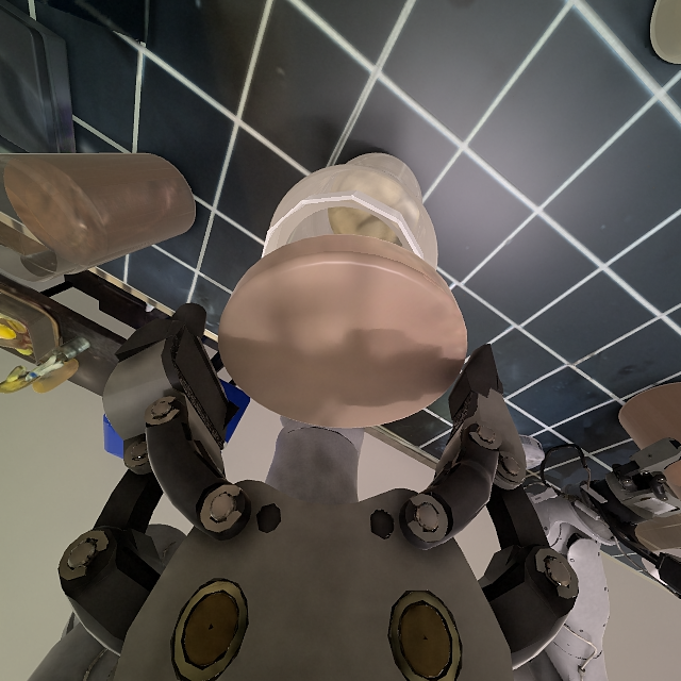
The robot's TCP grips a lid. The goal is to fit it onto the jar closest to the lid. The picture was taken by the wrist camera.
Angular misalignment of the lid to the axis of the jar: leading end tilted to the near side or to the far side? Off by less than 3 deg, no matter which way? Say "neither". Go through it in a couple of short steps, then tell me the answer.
Leading end at (342, 341)
10 mm back along its center line: (341, 356)
If it were straight, that would be at (338, 354)
The difference has a component of 1.1 px to the far side
At about 1.65 px/mm, that's 1.1 / 1.65 = 0.7 mm
Its rear end leans asin(0.7 / 10) = 4° that way, so its leading end points to the near side
=> near side

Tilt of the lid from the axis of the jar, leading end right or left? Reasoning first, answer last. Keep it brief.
Leading end at (342, 341)
10 mm back along its center line: (341, 356)
If it were straight, that would be at (338, 354)
The difference has a component of 4.0 px right
At about 2.18 px/mm, that's 4.0 / 2.18 = 1.8 mm
Its rear end leans asin(1.8 / 10) = 10° that way, so its leading end points left
=> left

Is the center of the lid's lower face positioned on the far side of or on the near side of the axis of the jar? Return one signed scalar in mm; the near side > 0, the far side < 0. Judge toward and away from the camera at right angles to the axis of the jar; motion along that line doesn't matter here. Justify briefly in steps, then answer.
Leading end at (342, 341), jar at (338, 288)
Gap along the axis ≈ 10.2 mm
Pushed straight on, it lands at (345, 330)
Its miss has a component of 36.0 px to the far side
Scale that way ≈ 1.74 px/mm
Offset = 36.0 / 1.74 = 20.7 mm
=> -20.7

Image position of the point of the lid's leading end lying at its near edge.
(385, 238)

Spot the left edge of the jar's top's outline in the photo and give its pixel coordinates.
(259, 259)

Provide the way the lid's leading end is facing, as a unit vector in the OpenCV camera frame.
[0.03, -0.69, 0.73]
